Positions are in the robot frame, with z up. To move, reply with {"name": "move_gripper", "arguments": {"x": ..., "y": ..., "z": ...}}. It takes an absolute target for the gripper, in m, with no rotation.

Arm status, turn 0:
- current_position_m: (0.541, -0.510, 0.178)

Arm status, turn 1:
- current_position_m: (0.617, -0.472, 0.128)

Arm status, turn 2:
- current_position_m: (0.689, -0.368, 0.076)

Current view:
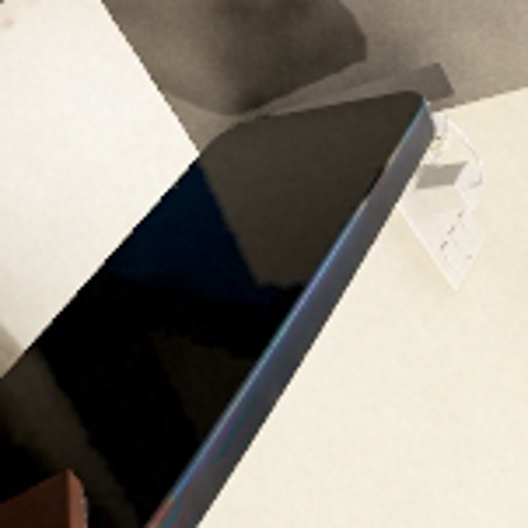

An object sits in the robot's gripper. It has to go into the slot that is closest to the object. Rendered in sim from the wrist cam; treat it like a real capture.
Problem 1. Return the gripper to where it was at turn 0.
{"name": "move_gripper", "arguments": {"x": 0.541, "y": -0.510, "z": 0.178}}

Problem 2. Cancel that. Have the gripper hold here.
{"name": "move_gripper", "arguments": {"x": 0.689, "y": -0.368, "z": 0.076}}
